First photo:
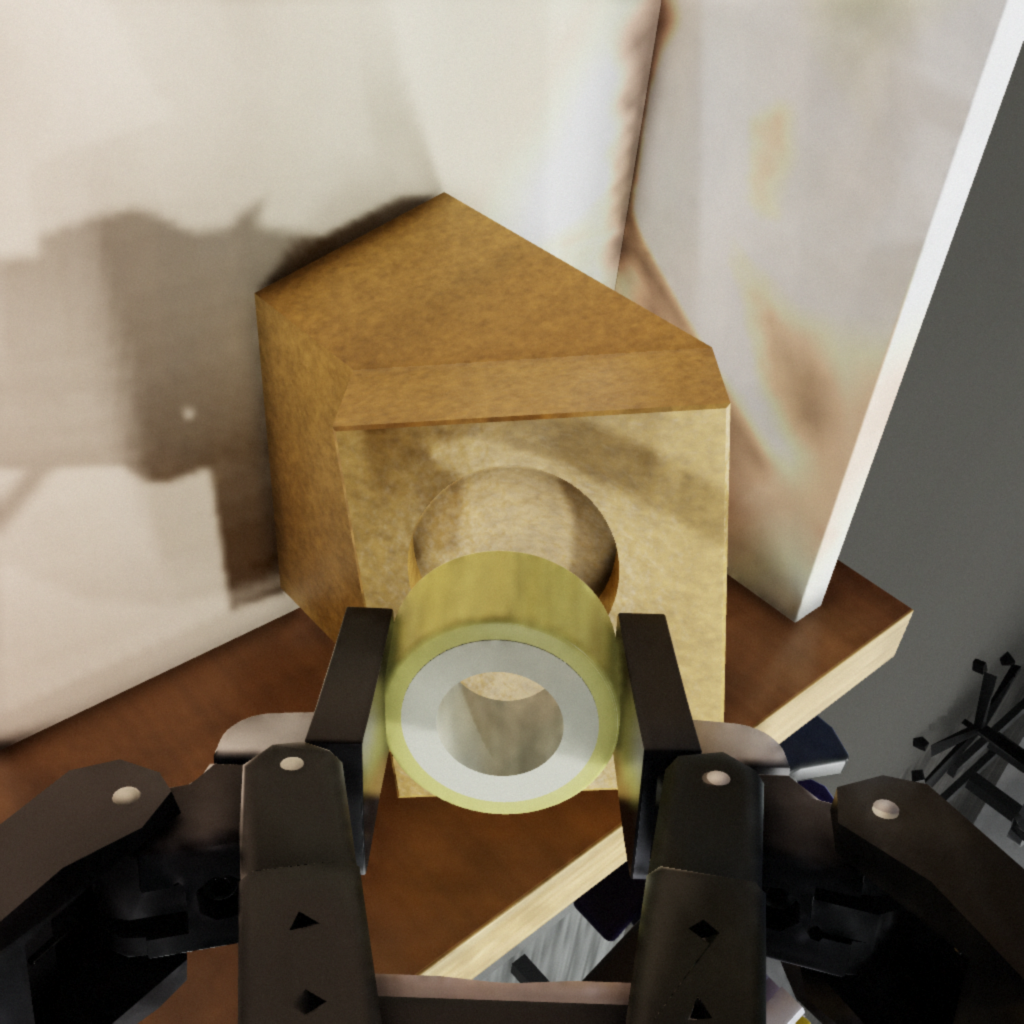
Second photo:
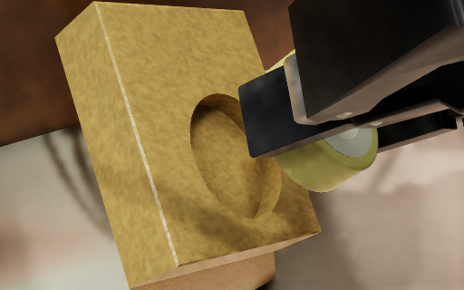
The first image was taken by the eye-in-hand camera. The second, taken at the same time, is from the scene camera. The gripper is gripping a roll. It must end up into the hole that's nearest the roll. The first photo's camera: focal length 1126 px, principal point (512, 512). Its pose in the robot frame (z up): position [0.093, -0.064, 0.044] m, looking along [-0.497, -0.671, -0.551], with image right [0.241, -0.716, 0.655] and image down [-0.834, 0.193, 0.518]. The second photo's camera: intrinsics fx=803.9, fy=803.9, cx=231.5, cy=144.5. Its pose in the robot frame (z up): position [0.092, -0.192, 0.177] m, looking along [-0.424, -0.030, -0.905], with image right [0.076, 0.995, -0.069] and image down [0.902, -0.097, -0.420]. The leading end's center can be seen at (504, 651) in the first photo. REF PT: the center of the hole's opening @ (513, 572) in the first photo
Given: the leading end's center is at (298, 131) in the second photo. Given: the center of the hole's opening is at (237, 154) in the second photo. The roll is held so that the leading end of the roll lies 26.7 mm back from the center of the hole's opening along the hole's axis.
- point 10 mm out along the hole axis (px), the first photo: (511, 604)
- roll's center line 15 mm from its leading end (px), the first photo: (501, 719)
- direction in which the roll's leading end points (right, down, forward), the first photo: [0.02, -0.58, 0.82]
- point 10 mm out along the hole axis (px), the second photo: (257, 143)
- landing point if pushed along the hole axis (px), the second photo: (241, 162)
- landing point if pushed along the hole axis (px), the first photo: (509, 560)

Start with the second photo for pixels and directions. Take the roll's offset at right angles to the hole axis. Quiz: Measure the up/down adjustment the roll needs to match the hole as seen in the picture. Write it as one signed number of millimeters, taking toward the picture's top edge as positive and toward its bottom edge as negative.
+2.8 mm
